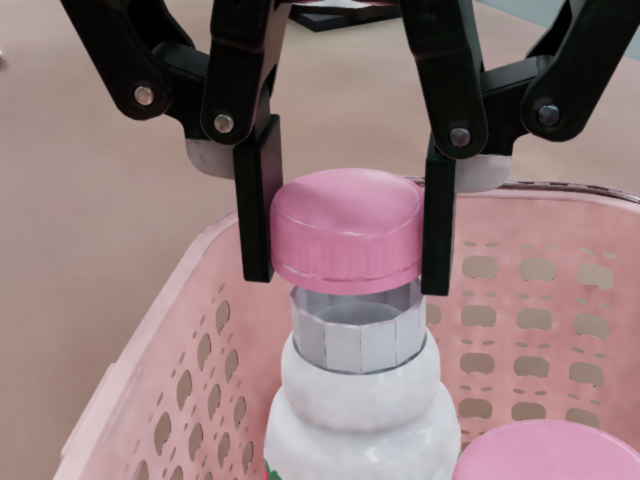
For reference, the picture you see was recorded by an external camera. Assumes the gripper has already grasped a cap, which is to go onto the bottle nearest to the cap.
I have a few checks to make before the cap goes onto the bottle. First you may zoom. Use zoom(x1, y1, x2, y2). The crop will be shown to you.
zoom(220, 150, 460, 390)
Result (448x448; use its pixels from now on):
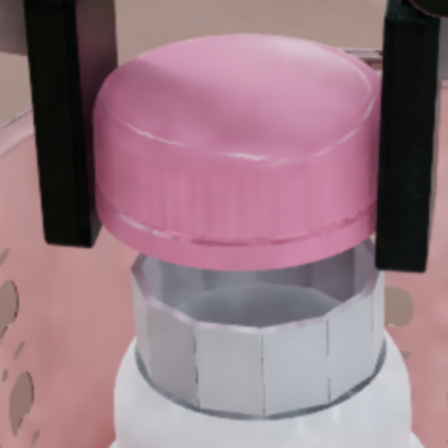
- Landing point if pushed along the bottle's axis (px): (244, 250)
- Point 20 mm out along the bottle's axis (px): (254, 131)
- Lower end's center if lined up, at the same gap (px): (255, 206)
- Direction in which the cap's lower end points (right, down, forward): [0.03, 0.89, 0.45]
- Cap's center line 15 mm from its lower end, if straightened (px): (240, 97)
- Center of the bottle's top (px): (256, 262)
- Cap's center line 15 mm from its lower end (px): (241, 95)
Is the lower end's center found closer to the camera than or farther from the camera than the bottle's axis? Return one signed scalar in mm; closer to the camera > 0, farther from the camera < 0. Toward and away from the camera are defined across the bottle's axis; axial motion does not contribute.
-3
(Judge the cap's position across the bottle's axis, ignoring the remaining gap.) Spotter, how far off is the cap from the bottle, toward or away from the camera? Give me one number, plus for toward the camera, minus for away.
-3 mm
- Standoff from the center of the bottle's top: 9 mm
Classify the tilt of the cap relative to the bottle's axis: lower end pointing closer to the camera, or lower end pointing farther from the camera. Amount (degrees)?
Closer, 1 degree
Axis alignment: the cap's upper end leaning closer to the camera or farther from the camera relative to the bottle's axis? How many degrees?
Farther, 1 degree
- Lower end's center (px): (243, 196)
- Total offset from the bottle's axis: 3 mm
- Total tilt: 1 degree
